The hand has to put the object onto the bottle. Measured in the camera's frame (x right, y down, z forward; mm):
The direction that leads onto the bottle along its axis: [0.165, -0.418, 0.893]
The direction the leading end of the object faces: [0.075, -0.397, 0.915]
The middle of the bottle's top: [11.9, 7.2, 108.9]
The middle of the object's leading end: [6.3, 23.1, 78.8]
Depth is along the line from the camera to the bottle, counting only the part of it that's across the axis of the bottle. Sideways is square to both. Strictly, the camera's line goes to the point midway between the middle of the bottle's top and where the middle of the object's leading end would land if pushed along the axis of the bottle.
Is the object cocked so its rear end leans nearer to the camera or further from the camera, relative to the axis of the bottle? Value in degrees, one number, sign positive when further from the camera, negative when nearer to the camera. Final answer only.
-2
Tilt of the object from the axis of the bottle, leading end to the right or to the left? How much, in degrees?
Left, 5 degrees
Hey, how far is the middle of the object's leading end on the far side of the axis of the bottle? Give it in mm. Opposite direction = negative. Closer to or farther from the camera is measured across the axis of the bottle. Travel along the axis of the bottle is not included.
+1.7
